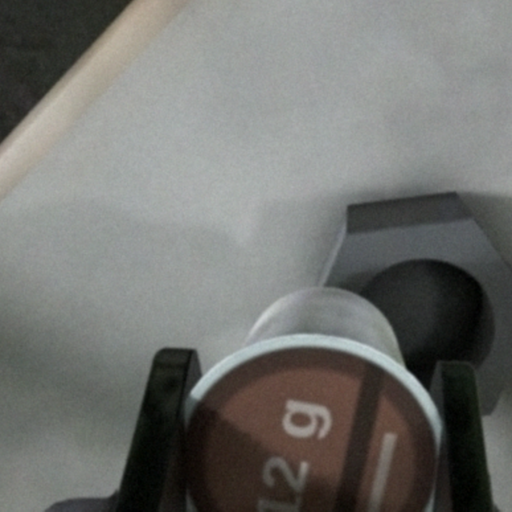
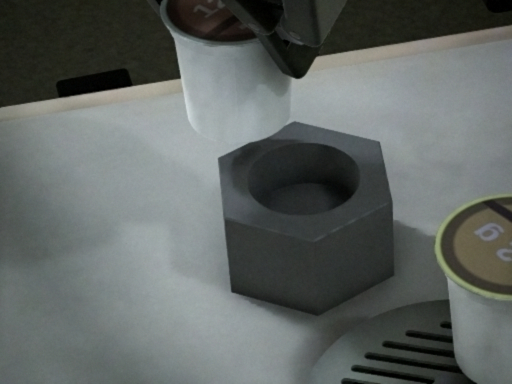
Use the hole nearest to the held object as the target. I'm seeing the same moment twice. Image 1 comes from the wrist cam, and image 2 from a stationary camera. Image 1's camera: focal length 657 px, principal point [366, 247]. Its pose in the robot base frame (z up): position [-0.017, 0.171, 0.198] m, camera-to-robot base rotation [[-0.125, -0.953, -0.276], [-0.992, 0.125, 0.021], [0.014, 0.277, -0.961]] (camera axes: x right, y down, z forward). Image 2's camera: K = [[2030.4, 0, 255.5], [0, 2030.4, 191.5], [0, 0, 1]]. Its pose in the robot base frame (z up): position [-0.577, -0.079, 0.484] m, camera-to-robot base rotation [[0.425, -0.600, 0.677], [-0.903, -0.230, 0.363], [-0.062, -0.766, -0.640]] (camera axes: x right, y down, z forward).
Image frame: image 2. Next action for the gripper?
Shift the held object 20.5 mm to the right and 15.3 mm nearer to the camera. Then push it straight in.
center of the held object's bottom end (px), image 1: [323, 356]
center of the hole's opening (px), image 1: [421, 329]
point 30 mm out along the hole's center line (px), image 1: [434, 381]
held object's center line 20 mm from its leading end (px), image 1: [318, 395]
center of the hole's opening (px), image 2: [303, 178]
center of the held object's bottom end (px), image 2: [239, 113]
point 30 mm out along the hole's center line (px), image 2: [299, 110]
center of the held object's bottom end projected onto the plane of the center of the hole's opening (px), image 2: [243, 155]
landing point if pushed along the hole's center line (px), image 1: [326, 326]
